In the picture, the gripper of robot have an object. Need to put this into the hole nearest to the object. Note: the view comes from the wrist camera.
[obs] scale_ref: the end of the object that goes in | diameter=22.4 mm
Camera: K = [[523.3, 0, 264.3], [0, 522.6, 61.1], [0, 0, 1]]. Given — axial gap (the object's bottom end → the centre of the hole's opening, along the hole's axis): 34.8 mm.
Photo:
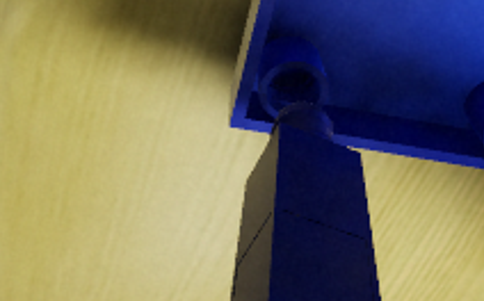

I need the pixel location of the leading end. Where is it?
[302, 122]

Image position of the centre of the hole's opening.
[293, 92]

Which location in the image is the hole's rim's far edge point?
[297, 114]

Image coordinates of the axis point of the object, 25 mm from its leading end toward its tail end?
[301, 168]

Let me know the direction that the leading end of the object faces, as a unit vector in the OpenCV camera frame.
[0.06, -0.52, 0.85]

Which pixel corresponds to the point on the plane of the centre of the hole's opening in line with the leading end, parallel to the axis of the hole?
[293, 76]

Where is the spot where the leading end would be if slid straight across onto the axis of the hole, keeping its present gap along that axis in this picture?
[302, 139]

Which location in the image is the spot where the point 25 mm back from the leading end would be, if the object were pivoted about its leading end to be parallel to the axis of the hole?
[310, 165]

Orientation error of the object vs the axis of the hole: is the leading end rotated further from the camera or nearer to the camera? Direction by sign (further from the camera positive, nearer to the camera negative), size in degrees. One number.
-1

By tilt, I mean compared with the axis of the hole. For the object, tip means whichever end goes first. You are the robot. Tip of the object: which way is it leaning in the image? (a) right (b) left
a

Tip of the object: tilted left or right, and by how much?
Right by 7°

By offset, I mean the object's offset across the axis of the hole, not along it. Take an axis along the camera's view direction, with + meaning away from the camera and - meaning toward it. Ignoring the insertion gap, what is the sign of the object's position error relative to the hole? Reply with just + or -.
-

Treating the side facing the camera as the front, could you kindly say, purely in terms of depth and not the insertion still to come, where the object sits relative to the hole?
In front of it
